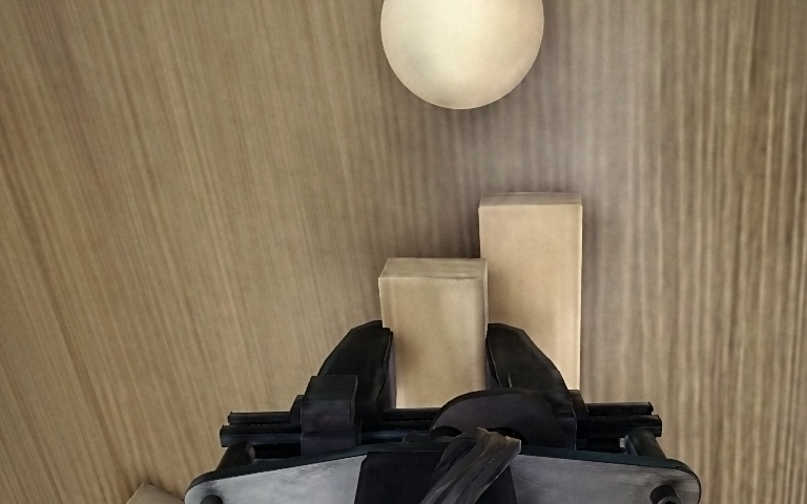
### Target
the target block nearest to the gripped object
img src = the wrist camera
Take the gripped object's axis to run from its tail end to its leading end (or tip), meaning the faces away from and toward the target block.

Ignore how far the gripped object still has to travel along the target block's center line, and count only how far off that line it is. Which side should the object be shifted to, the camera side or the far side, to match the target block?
The camera side, 2.1 mm.

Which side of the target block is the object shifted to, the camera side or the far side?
The far side, 2.1 mm.

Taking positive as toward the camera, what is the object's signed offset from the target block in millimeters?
-2.1 mm

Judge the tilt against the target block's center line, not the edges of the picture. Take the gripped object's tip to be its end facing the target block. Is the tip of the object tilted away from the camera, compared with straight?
No

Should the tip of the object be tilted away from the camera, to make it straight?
Yes

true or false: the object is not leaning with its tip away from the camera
true

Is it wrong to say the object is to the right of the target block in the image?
Yes

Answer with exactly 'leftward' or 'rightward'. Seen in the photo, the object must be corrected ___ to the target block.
rightward
